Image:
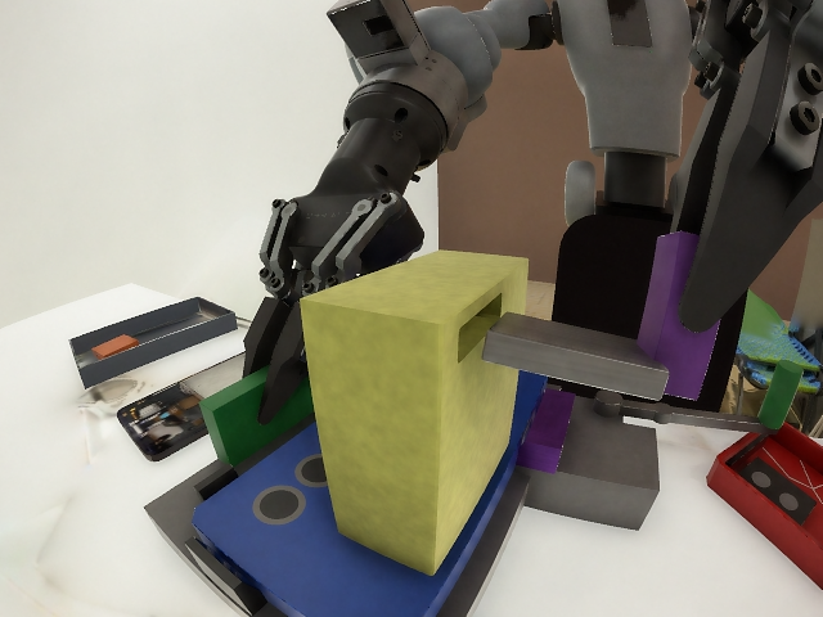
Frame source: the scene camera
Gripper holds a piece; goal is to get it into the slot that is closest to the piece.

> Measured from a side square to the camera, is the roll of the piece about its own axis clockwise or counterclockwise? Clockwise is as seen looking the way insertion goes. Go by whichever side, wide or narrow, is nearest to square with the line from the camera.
counterclockwise
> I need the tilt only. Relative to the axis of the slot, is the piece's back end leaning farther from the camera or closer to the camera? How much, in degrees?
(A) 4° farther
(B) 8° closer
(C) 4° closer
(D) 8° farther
D
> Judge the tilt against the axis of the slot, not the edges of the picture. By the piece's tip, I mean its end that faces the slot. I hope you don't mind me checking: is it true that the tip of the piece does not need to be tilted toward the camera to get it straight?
Yes
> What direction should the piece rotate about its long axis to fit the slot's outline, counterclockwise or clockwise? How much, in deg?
11° counterclockwise
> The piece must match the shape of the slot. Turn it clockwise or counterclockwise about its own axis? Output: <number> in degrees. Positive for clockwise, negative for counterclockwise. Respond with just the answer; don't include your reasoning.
-11
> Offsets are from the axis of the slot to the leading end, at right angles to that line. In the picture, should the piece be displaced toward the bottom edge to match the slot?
No
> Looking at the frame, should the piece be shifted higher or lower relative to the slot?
Higher
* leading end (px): (494, 331)
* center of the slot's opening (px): (483, 323)
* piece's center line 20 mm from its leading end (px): (587, 352)
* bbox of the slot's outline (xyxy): [457, 291, 502, 365]
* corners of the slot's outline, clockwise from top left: (458, 329), (502, 291), (500, 319), (457, 365)
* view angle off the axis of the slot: 73°
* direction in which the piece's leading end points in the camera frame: [-0.92, -0.21, 0.34]
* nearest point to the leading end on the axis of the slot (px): (498, 325)
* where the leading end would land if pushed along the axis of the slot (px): (479, 329)
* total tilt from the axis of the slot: 9°
